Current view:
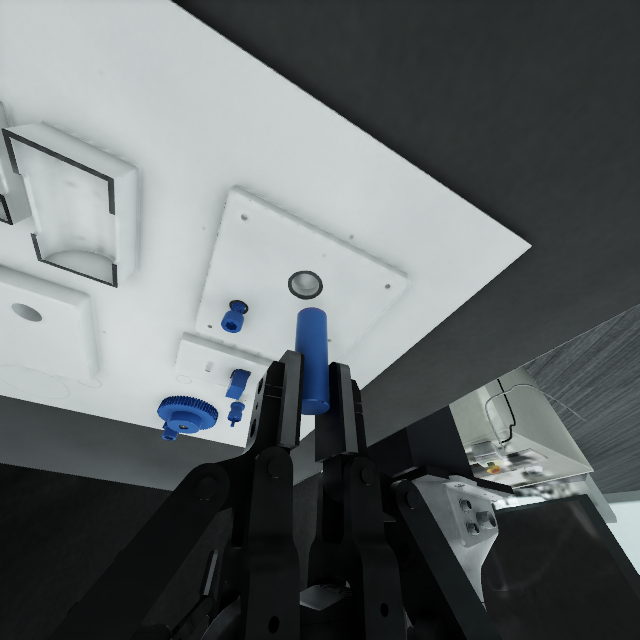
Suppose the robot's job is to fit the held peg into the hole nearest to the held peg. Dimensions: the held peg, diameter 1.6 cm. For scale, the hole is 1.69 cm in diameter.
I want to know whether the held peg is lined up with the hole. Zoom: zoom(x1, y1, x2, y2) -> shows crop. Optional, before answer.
zoom(210, 230, 390, 410)
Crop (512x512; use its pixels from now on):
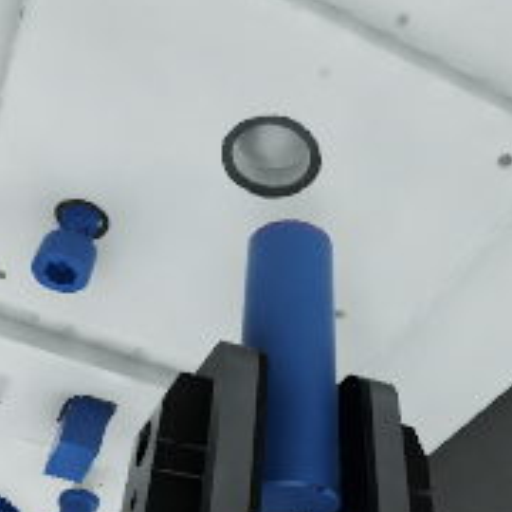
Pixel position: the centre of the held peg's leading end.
(290, 247)
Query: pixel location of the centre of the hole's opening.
(271, 157)
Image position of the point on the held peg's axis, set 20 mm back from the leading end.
(288, 335)
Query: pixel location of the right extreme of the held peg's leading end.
(332, 250)
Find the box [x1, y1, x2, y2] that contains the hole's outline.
[232, 124, 310, 188]
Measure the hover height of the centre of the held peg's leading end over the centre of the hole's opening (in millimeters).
29.9
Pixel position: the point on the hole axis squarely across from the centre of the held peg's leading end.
(259, 251)
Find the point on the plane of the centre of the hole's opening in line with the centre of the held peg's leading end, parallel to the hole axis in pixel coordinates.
(297, 153)
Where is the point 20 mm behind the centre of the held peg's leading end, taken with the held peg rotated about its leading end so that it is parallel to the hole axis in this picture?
(283, 328)
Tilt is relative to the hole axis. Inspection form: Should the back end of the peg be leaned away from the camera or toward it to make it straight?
The back end should be leaned 5.4° toward the camera.
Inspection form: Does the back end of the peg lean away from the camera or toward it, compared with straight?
The back end leans 5.4° away from the camera.
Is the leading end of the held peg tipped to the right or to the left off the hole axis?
left
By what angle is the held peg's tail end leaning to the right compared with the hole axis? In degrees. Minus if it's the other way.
2.7
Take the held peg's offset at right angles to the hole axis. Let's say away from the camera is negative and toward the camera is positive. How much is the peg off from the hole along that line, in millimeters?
+2.0 mm
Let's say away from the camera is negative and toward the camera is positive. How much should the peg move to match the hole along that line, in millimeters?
-2.0 mm
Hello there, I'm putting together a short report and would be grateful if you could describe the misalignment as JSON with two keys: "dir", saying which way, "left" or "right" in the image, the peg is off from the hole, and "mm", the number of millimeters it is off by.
{"dir": "right", "mm": 5.7}
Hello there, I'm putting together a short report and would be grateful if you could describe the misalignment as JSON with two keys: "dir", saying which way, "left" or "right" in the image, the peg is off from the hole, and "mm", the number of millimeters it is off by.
{"dir": "right", "mm": 5.7}
